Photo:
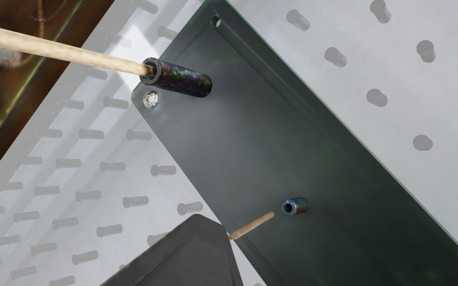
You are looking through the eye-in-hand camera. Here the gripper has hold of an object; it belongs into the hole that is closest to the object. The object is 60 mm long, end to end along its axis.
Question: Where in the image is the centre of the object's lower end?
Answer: (271, 214)

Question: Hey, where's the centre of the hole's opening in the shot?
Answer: (288, 208)

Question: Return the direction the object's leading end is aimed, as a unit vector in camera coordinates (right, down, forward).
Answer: [0.47, -0.09, 0.88]

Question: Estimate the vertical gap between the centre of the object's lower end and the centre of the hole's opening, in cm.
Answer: 0.5 cm

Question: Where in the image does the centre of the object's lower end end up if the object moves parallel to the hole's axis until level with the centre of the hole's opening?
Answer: (276, 212)

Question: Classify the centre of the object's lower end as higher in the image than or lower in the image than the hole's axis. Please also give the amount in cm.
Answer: lower, 0.1 cm

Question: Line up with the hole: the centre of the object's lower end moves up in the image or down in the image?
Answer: up

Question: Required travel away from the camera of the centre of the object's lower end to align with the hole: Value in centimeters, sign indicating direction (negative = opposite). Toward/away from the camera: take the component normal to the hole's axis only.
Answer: -0.5

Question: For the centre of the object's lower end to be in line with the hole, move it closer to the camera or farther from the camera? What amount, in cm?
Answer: closer, 0.5 cm

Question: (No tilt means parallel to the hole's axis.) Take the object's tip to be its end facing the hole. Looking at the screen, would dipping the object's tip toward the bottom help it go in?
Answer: Yes

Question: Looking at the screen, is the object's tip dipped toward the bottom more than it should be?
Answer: No

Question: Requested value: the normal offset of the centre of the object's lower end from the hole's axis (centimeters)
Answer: 0.5 cm

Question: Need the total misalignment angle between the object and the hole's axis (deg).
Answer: 7 degrees
